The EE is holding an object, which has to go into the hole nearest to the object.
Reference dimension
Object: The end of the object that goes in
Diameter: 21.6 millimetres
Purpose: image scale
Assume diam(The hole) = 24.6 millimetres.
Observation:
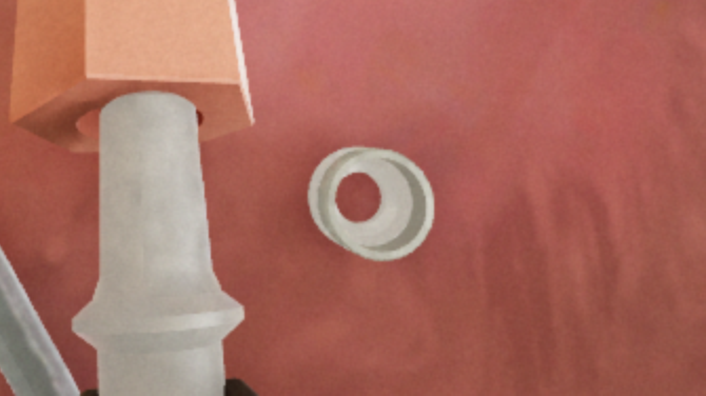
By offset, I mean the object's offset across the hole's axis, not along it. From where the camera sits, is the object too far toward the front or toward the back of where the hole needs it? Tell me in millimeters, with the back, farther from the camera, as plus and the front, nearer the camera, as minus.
-11 mm
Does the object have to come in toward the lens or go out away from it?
out
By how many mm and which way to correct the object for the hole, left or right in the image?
1 mm left
